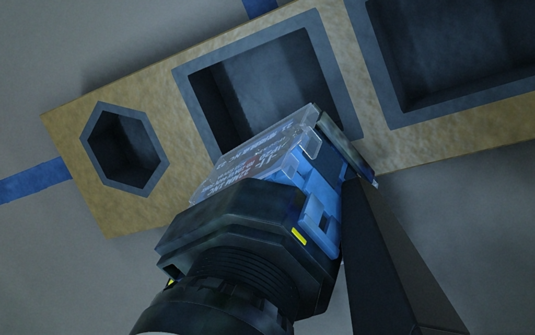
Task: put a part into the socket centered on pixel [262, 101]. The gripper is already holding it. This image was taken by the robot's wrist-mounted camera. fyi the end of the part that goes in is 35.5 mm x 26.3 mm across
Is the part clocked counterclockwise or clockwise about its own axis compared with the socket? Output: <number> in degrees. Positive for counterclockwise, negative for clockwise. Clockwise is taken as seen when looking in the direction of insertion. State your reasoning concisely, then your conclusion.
Across its leading end, its midline runs from (263, 129) to (329, 203)
Matched to the socket, that would run from (272, 124) to (319, 206)
So it's rolled about 13° counterclockwise
So: 13

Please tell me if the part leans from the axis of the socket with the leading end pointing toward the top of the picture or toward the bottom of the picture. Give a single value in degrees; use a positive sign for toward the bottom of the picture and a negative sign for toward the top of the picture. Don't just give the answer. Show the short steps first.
Leading end at (297, 167)
30 mm back along its center line: (258, 256)
If it were straight, that would be at (248, 227)
The difference has a component of 30.1 px toward the bottom of the picture
At about 4.2 px/mm, that's 30.1 / 4.2 = 7.2 mm
Its tail end leans asin(7.2 / 30) = 14° that way, so its leading end points toward the top of the picture
So: -14

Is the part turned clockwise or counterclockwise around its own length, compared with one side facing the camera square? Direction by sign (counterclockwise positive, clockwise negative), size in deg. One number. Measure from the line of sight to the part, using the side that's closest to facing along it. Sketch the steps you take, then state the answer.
Across its leading end, its midline runs from (263, 129) to (329, 203)
Square to the camera, that would run from (249, 146) to (345, 188)
So it's rolled about 32° clockwise
So: -32

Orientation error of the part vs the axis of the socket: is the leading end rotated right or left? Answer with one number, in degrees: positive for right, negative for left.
-3

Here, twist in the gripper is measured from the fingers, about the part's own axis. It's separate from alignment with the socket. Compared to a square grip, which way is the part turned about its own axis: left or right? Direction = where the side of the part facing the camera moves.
Left

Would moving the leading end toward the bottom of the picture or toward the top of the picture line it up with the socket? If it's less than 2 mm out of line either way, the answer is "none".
Up

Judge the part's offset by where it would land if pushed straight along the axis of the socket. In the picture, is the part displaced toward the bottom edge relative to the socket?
Yes

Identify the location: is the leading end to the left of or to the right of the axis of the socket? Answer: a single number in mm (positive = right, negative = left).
12.7

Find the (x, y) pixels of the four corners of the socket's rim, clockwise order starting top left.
(186, 75), (305, 26), (344, 130), (226, 164)

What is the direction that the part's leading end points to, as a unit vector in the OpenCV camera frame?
[0.31, -0.60, 0.73]

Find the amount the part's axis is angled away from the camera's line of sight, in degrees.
41 degrees

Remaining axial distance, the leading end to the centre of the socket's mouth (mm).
8.4 mm

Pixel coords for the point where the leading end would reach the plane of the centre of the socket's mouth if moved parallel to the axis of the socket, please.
(307, 155)
